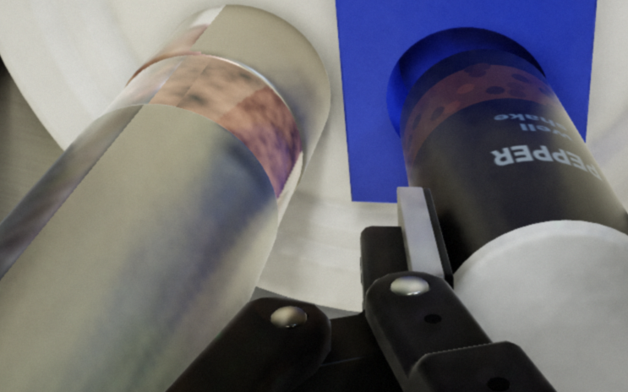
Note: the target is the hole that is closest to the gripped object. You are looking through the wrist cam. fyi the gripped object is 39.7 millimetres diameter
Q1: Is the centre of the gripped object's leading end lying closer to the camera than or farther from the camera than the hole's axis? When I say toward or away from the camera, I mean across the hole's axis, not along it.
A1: Farther
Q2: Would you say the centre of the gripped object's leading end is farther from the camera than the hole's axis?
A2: Yes
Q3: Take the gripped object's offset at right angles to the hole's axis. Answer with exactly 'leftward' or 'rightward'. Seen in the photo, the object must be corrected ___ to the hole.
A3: leftward
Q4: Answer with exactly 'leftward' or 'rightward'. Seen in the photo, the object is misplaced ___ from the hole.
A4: rightward
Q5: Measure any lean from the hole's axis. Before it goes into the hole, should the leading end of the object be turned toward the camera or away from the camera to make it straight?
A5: toward
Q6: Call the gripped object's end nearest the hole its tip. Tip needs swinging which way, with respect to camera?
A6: Toward the camera.
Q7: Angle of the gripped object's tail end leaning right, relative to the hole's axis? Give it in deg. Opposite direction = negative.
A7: 12
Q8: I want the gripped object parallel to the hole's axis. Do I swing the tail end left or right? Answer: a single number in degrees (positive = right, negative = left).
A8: -12
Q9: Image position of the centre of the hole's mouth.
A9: (467, 103)
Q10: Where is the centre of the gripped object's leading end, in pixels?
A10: (478, 122)
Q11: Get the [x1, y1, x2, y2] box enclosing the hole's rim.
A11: [386, 27, 550, 172]
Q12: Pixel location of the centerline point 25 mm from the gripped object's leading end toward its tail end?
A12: (494, 167)
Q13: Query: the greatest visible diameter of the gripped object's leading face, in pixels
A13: 160
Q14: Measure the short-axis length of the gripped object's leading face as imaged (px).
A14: 142
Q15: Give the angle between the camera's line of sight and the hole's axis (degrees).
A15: 28
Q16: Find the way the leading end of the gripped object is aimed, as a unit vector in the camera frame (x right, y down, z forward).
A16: [-0.03, -0.45, 0.89]
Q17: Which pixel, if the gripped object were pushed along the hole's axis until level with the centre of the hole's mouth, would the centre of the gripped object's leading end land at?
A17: (480, 108)
